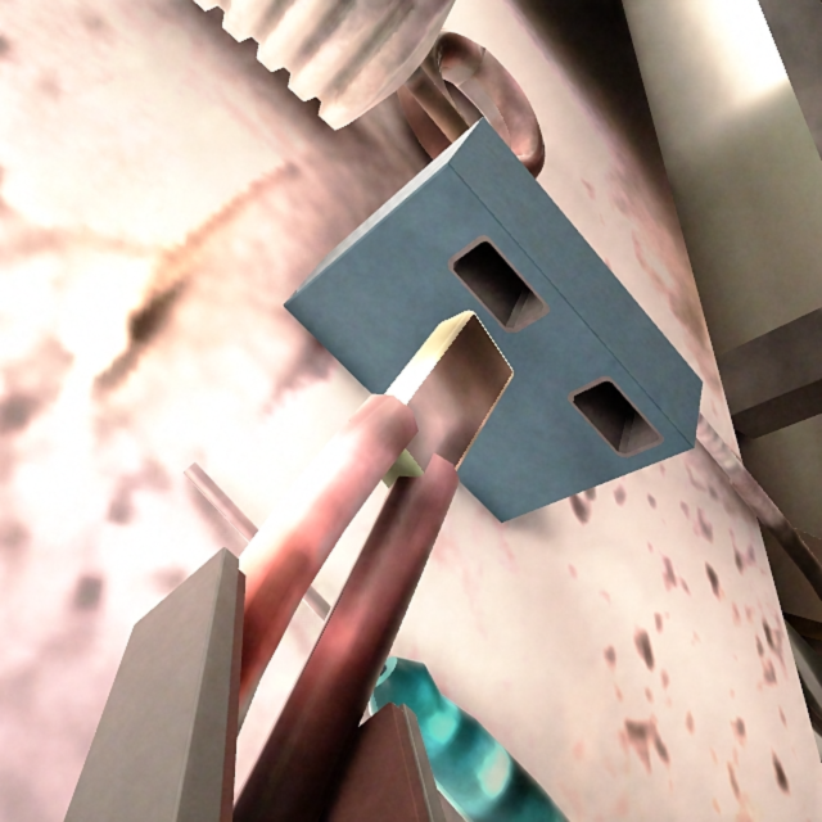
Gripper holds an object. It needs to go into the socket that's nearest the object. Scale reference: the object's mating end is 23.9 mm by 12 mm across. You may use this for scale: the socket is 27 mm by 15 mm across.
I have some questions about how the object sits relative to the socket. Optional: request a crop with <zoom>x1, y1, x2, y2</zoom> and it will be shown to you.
<zoom>230, 100, 710, 580</zoom>
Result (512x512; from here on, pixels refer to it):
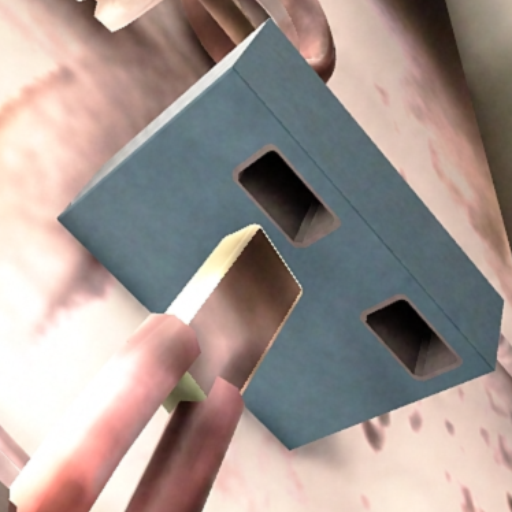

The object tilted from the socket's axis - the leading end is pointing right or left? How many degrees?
1° right

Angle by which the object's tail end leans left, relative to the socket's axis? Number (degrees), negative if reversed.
+1
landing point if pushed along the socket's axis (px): (292, 202)
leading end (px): (263, 259)
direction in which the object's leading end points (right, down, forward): [0.37, -0.64, 0.68]

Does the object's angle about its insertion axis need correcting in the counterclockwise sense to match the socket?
Yes.
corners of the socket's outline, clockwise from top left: (234, 176), (273, 147), (337, 221), (297, 246)

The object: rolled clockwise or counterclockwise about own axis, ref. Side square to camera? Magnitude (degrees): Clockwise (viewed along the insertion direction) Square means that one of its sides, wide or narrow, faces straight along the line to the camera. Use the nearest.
31° clockwise
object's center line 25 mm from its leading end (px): (229, 322)
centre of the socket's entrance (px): (285, 198)

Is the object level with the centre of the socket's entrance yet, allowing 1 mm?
no

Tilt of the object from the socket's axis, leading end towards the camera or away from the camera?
towards

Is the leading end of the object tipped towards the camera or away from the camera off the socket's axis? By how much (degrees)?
2° towards

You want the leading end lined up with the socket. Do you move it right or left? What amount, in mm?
2.0 mm left
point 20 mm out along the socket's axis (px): (265, 238)
